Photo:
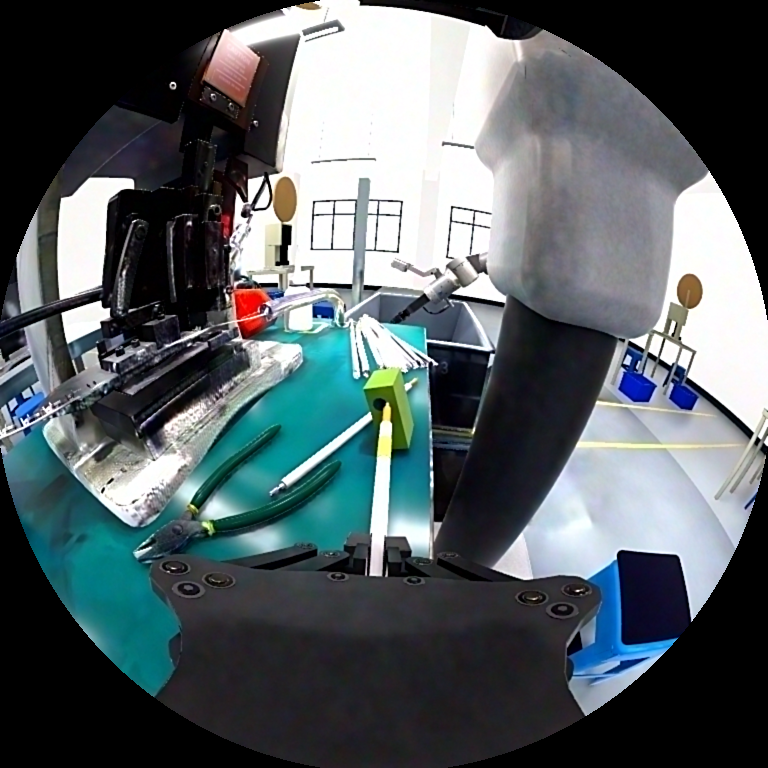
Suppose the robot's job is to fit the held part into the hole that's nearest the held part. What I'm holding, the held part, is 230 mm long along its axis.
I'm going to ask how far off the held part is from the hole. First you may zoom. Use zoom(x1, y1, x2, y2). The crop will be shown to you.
zoom(340, 340, 440, 440)
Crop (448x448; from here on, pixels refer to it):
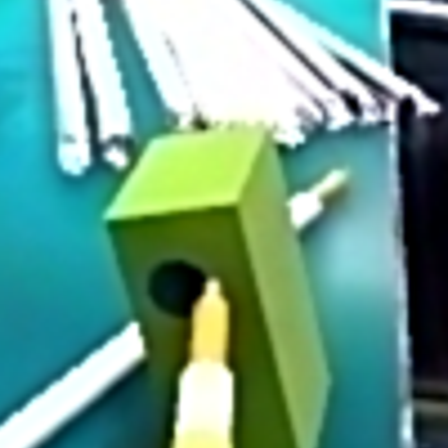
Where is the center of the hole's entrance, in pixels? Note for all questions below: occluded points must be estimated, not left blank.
(179, 289)
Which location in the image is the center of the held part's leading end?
(212, 285)
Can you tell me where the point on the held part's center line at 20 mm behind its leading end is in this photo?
(207, 359)
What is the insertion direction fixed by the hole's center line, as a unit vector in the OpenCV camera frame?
[0.21, -0.43, 0.88]
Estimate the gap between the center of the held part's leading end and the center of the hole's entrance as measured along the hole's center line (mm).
2.7
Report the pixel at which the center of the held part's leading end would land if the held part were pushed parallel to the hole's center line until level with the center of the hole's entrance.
(216, 277)
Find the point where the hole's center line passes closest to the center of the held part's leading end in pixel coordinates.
(176, 297)
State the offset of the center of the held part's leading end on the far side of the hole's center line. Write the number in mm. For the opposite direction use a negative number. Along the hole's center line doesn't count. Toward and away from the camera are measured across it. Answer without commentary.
-5.0
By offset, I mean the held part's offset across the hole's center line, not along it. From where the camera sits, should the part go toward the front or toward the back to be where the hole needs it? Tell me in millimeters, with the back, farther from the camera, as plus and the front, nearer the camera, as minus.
+5.0 mm
